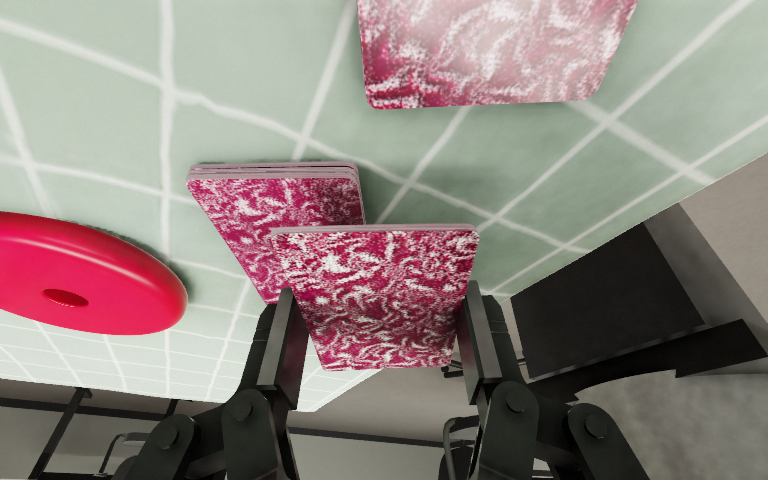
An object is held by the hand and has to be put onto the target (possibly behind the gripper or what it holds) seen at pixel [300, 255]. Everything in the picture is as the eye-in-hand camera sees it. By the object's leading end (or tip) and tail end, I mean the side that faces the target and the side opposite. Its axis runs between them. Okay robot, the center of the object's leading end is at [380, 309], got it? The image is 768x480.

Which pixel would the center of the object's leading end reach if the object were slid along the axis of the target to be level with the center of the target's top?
[381, 252]
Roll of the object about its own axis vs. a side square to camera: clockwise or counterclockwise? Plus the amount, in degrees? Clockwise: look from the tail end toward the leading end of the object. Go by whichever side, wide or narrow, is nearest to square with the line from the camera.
3.3° counterclockwise
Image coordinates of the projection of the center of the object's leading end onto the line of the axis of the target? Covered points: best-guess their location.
[288, 311]
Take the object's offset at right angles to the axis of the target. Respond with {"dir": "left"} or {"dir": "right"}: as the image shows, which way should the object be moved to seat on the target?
{"dir": "left"}
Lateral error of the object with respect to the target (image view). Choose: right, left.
Right
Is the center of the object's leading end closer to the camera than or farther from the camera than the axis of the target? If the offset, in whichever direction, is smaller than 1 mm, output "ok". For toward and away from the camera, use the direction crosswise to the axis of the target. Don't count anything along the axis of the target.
Closer
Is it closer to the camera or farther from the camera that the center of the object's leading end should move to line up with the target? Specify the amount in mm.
9 mm farther
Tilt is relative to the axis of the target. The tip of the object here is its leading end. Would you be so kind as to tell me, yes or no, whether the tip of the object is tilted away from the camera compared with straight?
Yes
